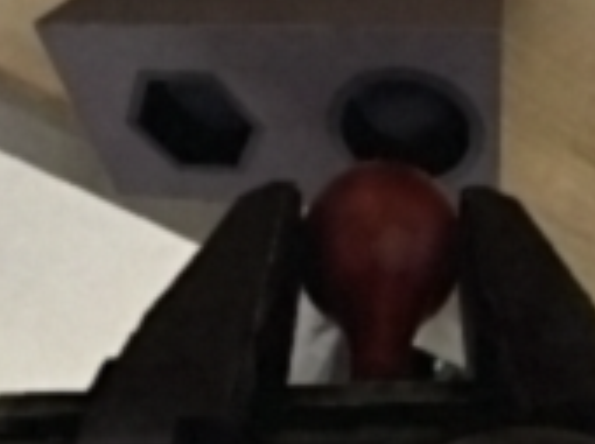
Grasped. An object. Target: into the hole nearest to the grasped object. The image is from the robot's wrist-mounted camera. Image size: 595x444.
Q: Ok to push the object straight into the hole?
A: No. Swing the object's tail end 8.7 degrees left and 11.4 degrees farther from the camera, pivoting on its leading end. Shift the object 3 mm farther from the camera. Then slide it straight in.
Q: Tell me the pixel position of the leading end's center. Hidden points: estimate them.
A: x=381, y=214
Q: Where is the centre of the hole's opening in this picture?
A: x=404, y=133
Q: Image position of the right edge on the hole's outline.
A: x=468, y=148
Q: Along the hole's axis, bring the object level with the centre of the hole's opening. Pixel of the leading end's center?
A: x=404, y=124
